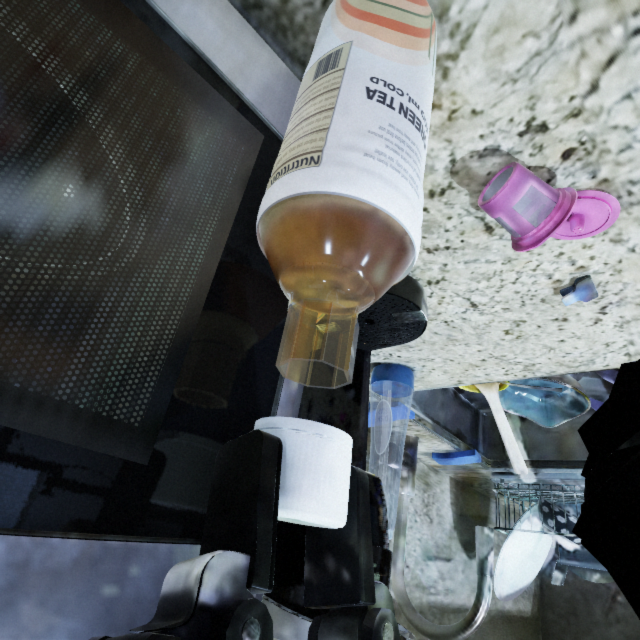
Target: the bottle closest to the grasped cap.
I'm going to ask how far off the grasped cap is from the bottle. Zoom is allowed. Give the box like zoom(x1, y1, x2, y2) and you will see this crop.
zoom(180, 310, 430, 560)
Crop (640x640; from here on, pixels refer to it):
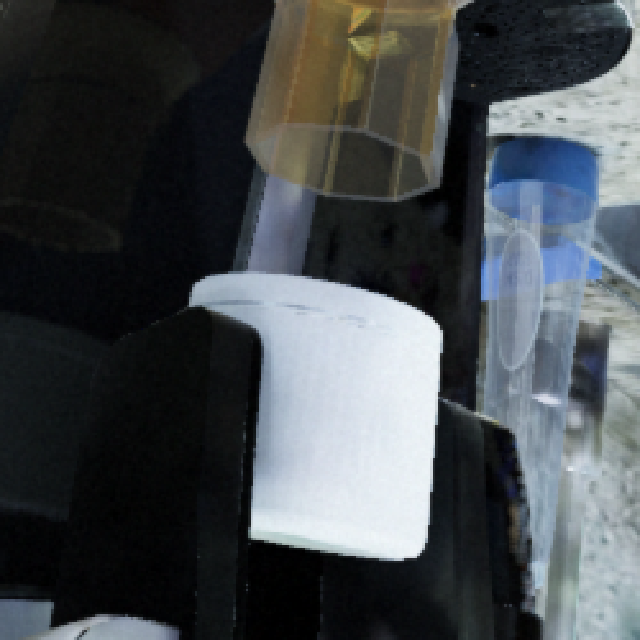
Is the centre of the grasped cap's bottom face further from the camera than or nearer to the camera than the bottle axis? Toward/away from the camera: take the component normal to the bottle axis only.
Further
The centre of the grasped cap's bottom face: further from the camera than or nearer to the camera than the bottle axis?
Further
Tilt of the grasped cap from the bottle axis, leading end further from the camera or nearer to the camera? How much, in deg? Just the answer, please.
0.8° further
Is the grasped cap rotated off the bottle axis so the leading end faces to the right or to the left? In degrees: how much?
0.1° right
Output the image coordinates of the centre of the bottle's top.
x=342, y=164
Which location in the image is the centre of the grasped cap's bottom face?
x=316, y=312
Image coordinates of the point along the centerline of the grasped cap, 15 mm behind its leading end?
x=292, y=440
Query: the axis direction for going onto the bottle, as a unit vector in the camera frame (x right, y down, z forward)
[0.16, -0.86, 0.48]
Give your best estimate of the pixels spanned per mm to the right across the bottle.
7.8
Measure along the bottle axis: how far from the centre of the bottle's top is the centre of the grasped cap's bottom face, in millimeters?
18.6 mm
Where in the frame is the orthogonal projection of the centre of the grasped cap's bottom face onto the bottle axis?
x=316, y=307
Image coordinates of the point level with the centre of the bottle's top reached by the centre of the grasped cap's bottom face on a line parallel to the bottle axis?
x=341, y=172
